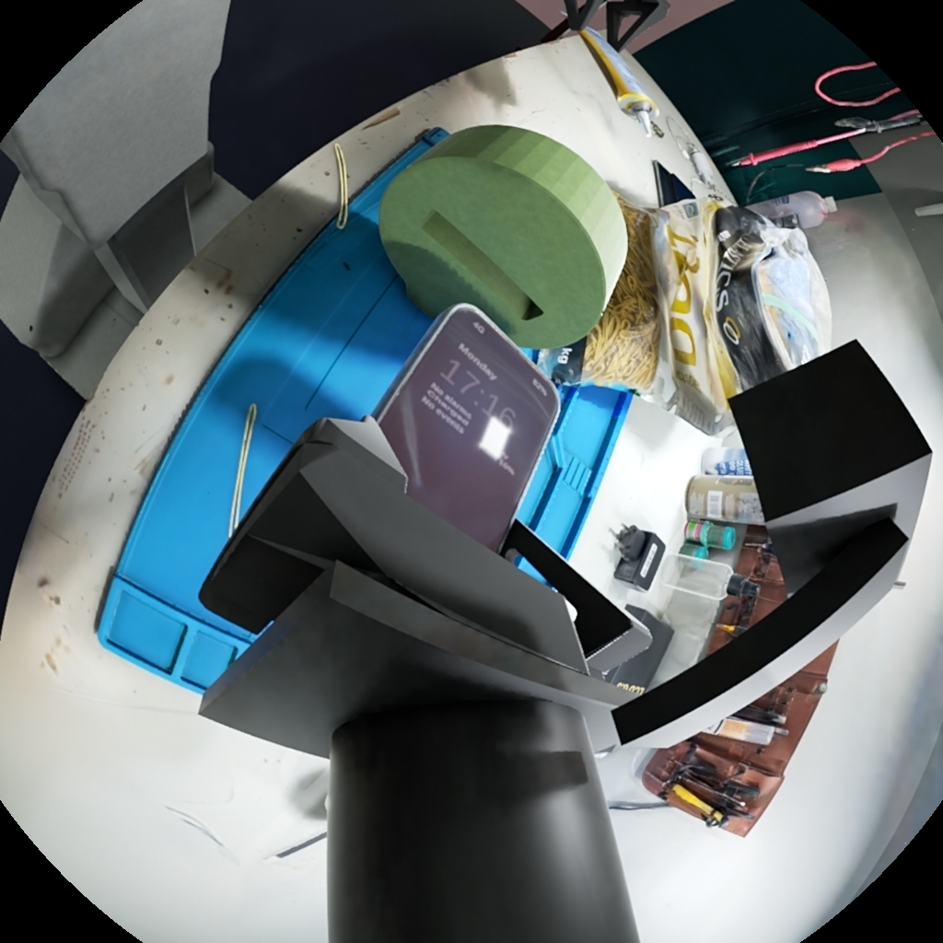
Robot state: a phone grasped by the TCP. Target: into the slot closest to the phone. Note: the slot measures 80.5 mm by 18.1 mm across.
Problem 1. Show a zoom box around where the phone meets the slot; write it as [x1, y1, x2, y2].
[300, 110, 780, 590]
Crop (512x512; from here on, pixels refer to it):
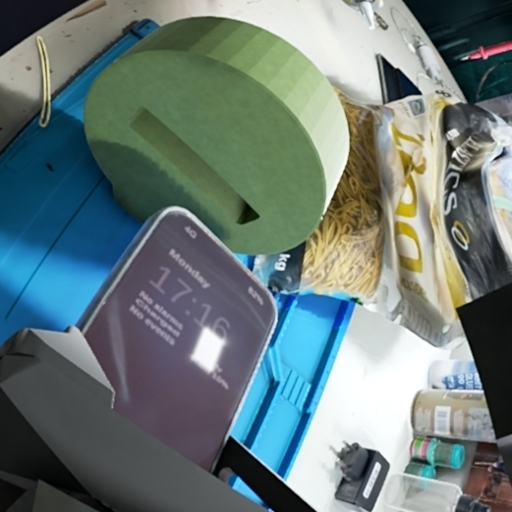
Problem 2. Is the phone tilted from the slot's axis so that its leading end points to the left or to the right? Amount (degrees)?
0°
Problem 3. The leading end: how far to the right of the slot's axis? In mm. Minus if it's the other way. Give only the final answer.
34
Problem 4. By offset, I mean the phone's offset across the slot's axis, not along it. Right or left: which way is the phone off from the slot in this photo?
It's off to the right.
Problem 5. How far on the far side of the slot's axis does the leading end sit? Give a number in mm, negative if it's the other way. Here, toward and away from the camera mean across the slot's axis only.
1
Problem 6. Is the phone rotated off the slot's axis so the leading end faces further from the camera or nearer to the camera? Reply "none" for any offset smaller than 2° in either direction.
further
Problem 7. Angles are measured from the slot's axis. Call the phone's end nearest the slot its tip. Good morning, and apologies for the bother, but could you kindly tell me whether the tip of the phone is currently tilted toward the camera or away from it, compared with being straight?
Away
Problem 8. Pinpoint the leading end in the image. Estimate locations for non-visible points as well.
(225, 256)
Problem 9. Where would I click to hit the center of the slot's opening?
(194, 168)
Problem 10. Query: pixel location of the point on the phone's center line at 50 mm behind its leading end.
(178, 343)
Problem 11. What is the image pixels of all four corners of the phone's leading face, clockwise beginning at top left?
(168, 214), (185, 204), (276, 296), (258, 301)
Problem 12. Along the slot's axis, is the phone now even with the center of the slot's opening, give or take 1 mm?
no
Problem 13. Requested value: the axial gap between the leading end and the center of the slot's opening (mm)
34 mm
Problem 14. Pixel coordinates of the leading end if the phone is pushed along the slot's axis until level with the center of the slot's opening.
(253, 206)
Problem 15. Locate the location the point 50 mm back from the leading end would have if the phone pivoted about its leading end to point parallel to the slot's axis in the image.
(173, 347)
